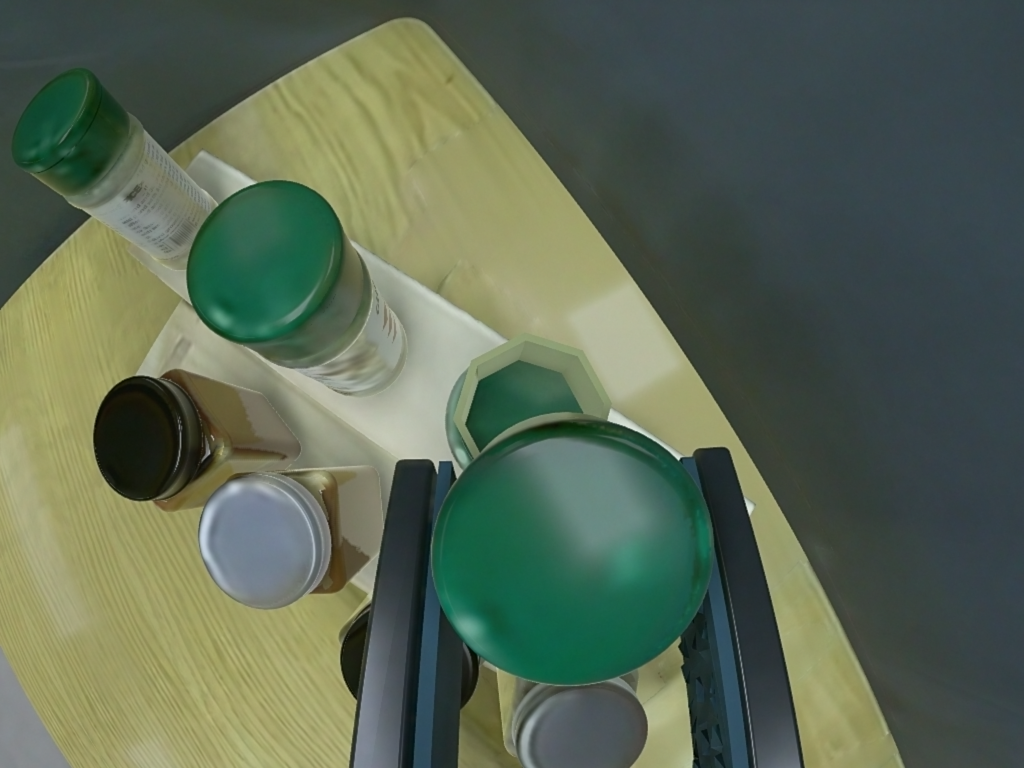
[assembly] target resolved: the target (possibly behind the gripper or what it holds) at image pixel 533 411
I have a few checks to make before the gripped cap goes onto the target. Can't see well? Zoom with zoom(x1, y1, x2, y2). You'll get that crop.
zoom(280, 220, 810, 750)
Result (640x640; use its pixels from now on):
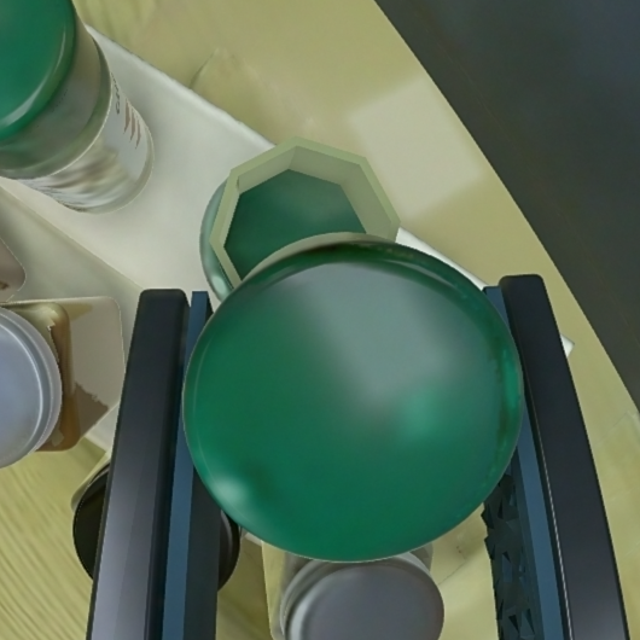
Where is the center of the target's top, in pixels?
(306, 231)
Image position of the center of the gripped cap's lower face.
(343, 361)
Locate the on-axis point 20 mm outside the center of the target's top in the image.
(322, 216)
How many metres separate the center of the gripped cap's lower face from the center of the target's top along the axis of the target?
Unclear from nearly end-on: probably 0.001 to 0.012 m. A look from the side would help.
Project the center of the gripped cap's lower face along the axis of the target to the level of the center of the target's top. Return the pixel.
(333, 353)
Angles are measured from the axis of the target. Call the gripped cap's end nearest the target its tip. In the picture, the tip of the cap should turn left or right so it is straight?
left
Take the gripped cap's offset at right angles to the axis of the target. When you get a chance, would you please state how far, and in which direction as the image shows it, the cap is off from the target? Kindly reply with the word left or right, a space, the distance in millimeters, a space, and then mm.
right 4 mm
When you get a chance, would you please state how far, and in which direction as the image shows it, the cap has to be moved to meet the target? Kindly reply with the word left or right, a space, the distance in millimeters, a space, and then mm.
left 4 mm
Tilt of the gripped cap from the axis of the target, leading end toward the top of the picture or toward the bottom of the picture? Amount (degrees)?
8° up
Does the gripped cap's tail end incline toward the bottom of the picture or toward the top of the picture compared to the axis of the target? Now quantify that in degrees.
8° down
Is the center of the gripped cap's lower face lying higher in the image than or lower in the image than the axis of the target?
Lower
